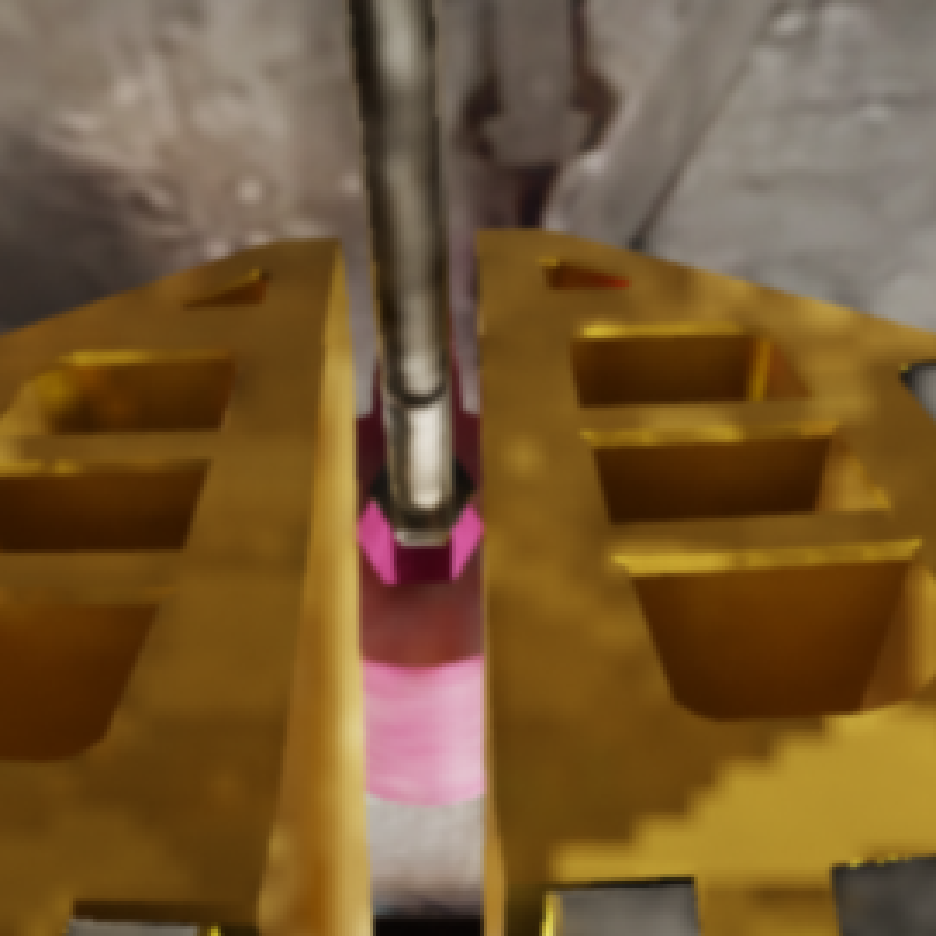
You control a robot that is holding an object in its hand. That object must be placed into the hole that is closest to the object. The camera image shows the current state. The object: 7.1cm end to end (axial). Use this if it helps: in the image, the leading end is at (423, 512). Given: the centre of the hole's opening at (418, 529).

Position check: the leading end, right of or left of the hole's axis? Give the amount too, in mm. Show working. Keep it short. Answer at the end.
Leading end at (423, 512), hole at (418, 529)
Gap along the axis ≈ 2.5 mm
Pushed straight in, it lands at (424, 527)
Its miss has a component of 5.7 px right
Scale that way ≈ 11.79 px/mm
Offset = 5.7 / 11.79 = 0.5 mm
So: 0.5 mm right
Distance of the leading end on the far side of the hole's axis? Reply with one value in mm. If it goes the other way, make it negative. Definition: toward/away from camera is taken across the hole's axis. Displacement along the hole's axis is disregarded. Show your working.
Leading end at (423, 512), hole at (418, 529)
Gap along the axis ≈ 2.5 mm
Pushed straight in, it lands at (424, 527)
Its miss has a component of 2.4 px farther from the camera
Scale that way ≈ 10.19 px/mm
Offset = 2.4 / 10.19 = 0.2 mm
So: 0.2
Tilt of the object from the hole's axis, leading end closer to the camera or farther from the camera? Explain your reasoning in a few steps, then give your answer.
Leading end at (423, 512)
50 mm back along its center line: (398, 108)
If it were straight, that would be at (395, 52)
The difference has a component of 53.2 px closer to the camera
At about 12.17 px/mm, that's 53.2 / 12.17 = 4.4 mm
Its back end leans asin(4.4 / 50) = 5° that way, so its leading end points farther from the camera
So: farther
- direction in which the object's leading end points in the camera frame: [0.08, 0.56, 0.83]
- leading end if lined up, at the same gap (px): (417, 514)
